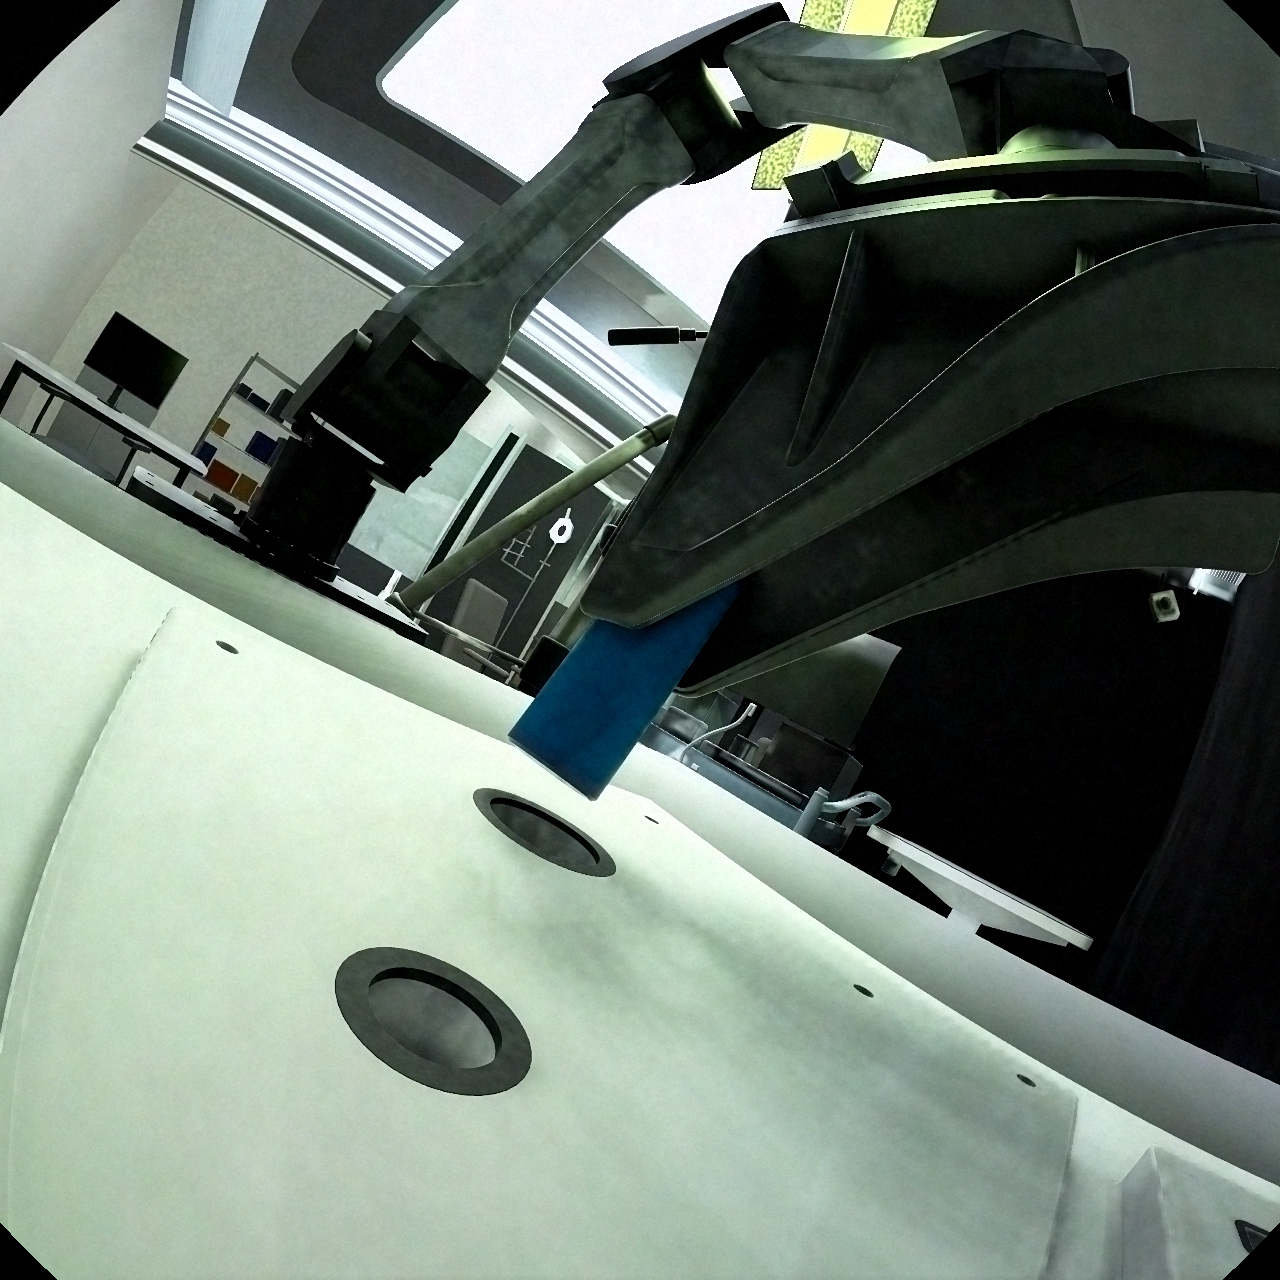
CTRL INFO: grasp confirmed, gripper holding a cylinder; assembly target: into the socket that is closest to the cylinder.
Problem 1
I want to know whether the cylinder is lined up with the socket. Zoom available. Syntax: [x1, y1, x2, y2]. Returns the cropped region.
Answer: [320, 510, 810, 1000]
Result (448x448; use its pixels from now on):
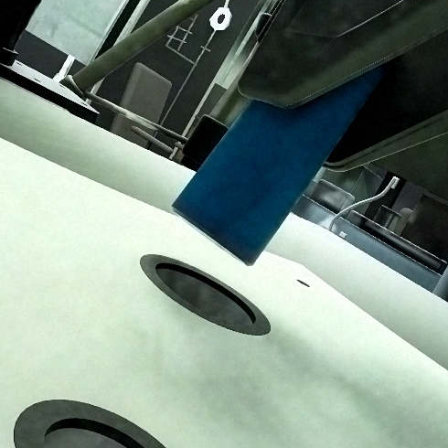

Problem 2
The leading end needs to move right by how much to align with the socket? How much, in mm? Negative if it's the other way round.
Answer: +3.6

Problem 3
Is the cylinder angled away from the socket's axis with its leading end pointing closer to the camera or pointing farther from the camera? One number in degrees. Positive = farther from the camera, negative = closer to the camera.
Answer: -13

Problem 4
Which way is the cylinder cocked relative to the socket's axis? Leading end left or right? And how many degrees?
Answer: 7° left

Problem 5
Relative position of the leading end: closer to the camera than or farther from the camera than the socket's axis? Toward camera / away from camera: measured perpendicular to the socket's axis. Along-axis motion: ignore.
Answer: Farther

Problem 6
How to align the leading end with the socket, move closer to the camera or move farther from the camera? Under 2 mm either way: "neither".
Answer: Closer

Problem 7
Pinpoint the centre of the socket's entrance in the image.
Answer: (206, 293)

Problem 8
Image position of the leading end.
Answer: (209, 239)

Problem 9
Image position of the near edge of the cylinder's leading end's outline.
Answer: (210, 237)

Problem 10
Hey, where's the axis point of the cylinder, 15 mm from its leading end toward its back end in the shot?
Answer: (264, 164)

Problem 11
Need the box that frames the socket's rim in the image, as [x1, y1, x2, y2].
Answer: [155, 262, 255, 325]

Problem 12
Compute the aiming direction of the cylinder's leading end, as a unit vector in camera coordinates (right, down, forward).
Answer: [-0.57, 0.77, -0.30]

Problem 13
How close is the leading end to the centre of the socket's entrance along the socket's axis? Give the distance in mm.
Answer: 6.7 mm

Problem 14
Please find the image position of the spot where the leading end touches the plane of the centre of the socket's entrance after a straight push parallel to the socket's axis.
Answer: (190, 274)
